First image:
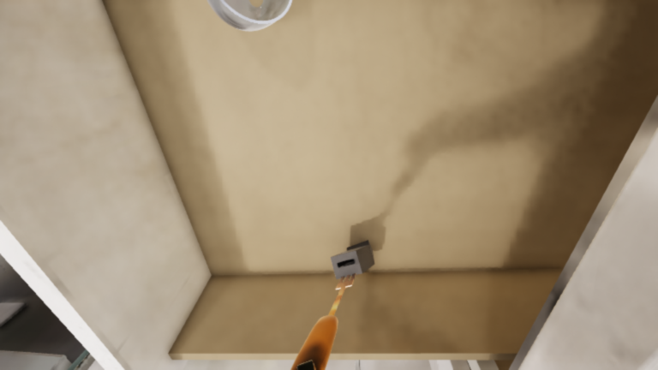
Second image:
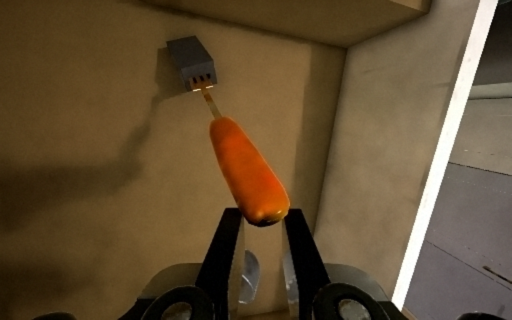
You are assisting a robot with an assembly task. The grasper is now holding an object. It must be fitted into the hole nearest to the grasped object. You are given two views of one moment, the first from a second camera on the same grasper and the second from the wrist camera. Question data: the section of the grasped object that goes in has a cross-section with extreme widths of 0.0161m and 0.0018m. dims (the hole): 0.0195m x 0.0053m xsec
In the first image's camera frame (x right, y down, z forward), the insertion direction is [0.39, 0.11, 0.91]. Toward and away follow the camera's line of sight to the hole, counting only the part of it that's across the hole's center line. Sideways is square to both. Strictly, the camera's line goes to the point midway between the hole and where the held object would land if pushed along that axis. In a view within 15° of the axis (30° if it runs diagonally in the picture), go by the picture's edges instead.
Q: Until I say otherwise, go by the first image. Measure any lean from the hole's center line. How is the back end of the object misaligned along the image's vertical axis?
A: Tilted down

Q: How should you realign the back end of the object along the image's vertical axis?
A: Tilt it up

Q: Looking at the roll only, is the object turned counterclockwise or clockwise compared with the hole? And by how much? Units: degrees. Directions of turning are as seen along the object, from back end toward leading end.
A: 0 deg

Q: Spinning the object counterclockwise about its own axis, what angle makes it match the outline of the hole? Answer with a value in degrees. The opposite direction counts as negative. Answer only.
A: 0
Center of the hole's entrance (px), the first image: x=345, y=263
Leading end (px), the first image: x=348, y=275
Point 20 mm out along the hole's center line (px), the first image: x=339, y=266
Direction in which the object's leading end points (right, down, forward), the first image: [0.26, -0.08, 0.96]
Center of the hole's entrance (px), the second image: x=200, y=78
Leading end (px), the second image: x=197, y=76
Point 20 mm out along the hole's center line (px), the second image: x=207, y=90
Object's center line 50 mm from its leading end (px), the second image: x=210, y=99
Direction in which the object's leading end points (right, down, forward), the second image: [-0.38, -0.60, 0.70]
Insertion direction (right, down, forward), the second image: [-0.46, -0.73, 0.51]
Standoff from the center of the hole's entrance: 12.8 mm
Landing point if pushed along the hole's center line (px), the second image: x=192, y=69
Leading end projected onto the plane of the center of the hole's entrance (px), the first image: x=352, y=272

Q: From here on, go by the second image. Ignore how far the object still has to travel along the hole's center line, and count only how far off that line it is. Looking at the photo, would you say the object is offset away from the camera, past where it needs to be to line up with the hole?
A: No

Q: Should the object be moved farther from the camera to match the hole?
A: Yes
